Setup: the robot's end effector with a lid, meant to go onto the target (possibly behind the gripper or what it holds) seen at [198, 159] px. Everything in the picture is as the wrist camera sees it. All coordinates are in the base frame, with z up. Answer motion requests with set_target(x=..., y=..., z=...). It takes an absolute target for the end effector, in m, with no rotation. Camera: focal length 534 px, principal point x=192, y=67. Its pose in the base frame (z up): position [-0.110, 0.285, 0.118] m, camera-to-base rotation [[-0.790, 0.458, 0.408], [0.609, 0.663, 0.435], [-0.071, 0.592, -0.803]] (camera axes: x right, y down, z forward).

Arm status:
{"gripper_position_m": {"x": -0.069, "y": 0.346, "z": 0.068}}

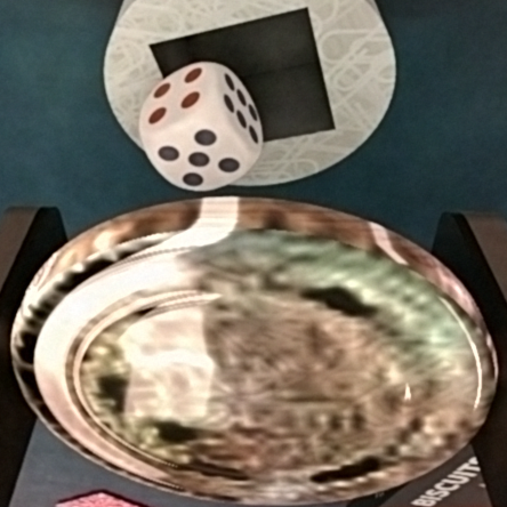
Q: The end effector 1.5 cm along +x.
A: set_target(x=-0.054, y=0.346, z=0.068)
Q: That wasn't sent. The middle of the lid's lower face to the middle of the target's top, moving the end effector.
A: set_target(x=-0.065, y=0.338, z=0.036)
